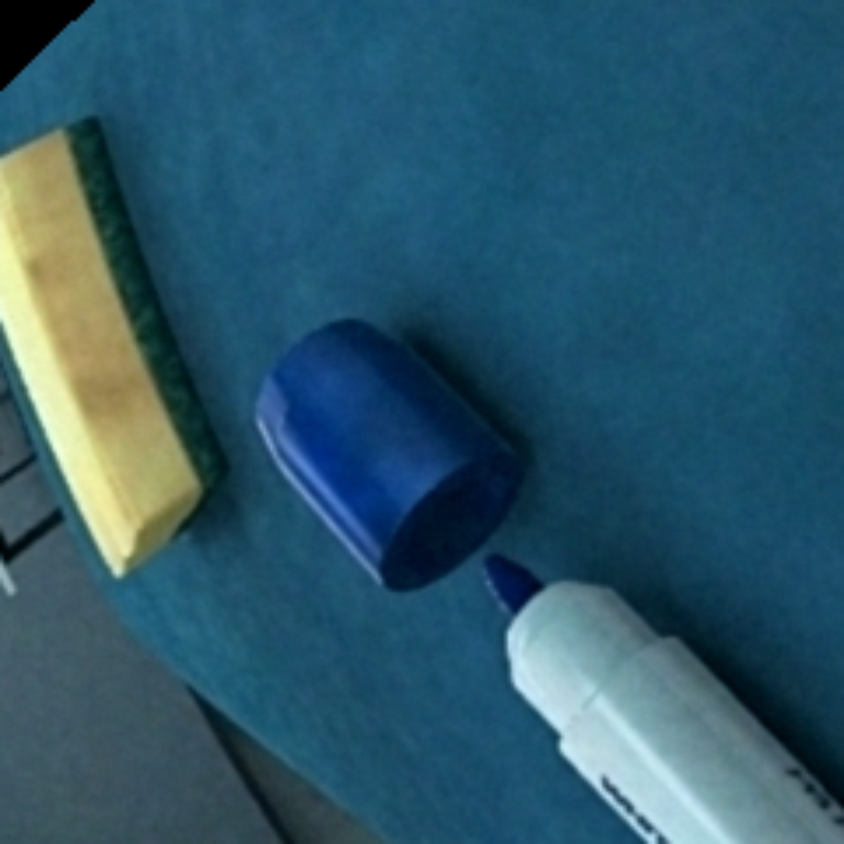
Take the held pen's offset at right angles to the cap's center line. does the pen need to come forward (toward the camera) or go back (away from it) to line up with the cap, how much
back, 2.3 mm
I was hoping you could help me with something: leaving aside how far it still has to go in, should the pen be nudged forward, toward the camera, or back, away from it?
back
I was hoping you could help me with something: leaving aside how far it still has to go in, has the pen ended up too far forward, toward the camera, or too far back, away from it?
forward
